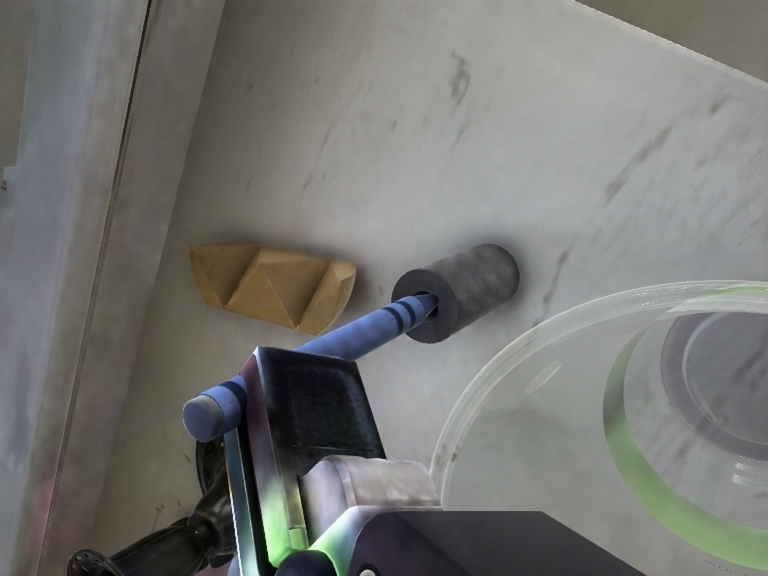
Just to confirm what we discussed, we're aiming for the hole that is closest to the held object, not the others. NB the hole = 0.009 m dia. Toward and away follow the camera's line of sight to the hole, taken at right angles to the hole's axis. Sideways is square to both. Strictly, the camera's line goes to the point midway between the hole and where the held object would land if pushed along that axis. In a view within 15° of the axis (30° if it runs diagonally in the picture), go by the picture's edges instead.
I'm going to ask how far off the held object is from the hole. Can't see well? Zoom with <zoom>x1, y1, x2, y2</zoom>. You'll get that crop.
<zoom>350, 230, 500, 380</zoom>
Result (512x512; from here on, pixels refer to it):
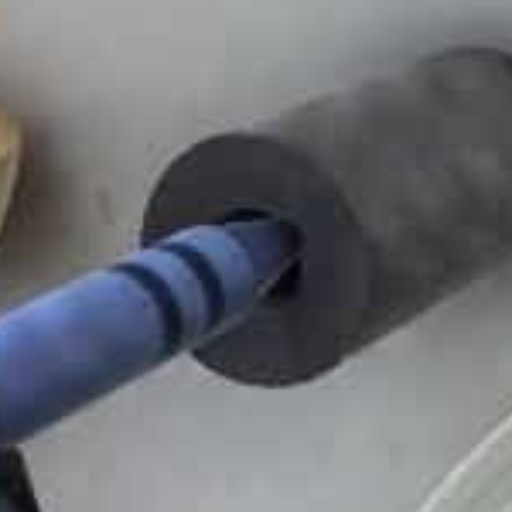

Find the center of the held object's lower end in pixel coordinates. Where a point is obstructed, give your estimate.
(286, 237)

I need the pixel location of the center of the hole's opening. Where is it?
(251, 262)

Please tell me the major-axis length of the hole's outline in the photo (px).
111

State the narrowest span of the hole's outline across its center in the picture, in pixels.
94

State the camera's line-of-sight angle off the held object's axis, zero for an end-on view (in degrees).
31

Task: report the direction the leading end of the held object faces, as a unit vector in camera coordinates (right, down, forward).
[0.53, -0.22, 0.82]

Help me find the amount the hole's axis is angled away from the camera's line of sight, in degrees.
32

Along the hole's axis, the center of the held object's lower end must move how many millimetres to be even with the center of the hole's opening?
2 mm

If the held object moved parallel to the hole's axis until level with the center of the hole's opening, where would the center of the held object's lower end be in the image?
(299, 231)

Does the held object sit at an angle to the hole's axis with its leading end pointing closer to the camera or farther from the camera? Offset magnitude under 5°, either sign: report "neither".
neither

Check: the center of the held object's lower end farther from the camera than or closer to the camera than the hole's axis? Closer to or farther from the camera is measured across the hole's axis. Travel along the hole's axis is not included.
closer

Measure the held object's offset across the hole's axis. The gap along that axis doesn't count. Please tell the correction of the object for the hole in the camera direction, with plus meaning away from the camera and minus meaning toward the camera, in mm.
+5 mm

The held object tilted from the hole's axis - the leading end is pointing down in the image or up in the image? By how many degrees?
1° up

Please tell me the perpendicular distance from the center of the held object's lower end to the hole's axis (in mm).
5
